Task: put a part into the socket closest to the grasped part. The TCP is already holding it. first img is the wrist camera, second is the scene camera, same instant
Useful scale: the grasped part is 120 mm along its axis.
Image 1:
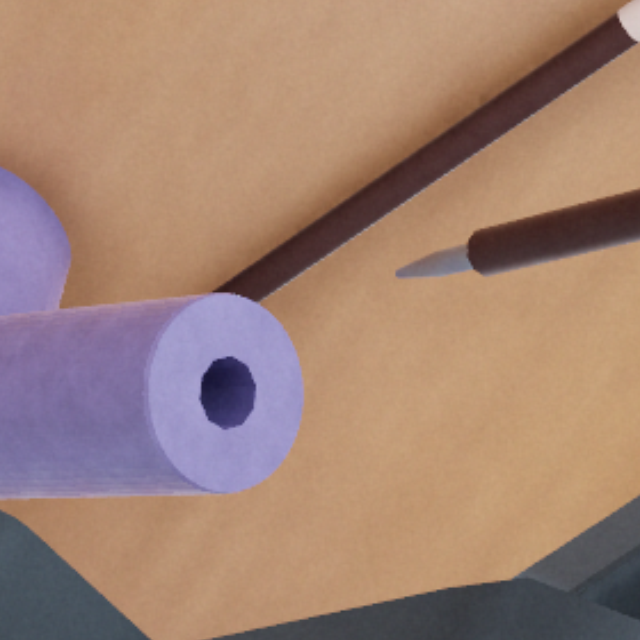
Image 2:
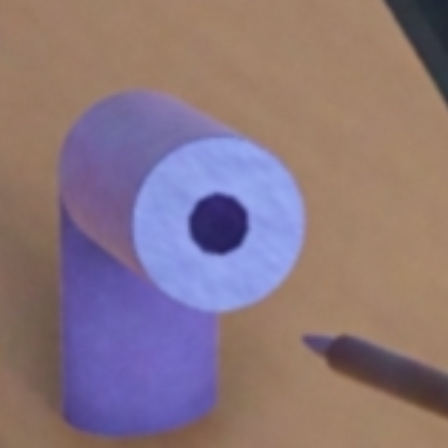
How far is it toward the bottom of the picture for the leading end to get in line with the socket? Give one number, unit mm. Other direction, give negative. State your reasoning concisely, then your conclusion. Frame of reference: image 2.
Leading end at (303, 338), socket at (218, 224)
Gap along the axis ≈ 17.6 mm
Pushed straight in, it lands at (264, 310)
Its miss has a component of 88.4 px toward the bottom of the picture
Scale that way ≈ 10.19 px/mm
Offset = 88.4 / 10.19 = 8.7 mm
=> -8.7
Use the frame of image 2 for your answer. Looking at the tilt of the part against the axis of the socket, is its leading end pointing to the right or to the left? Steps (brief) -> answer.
Leading end at (303, 338)
30 mm back along its center line: (412, 382)
If it were straight, that would be at (375, 389)
The difference has a component of 37.7 px to the right
At about 10.96 px/mm, that's 37.7 / 10.96 = 3.4 mm
Its tail end leans asin(3.4 / 30) = 7° that way, so its leading end points to the left
=> Left
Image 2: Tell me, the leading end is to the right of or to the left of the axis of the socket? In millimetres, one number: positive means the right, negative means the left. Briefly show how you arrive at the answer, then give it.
Leading end at (303, 338), socket at (218, 224)
Gap along the axis ≈ 17.6 mm
Pushed straight in, it lands at (264, 310)
Its miss has a component of 44.4 px to the right
Scale that way ≈ 10.08 px/mm
Offset = 44.4 / 10.08 = 4.4 mm
=> +4.4
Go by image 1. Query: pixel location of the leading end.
(395, 274)
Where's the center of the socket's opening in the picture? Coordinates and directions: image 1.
(228, 392)
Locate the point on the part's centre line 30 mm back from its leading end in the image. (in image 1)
(637, 215)
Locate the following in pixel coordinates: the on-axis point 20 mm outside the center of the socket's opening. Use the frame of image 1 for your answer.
(384, 382)
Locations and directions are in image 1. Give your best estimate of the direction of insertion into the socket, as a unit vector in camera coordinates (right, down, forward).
[-0.73, 0.12, 0.68]
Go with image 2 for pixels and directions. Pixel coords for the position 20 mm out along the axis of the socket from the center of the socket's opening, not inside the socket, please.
(261, 252)
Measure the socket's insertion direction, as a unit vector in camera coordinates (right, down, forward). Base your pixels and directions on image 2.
[-0.30, -0.16, 0.94]
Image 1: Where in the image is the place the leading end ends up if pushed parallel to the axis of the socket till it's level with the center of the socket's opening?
(259, 288)
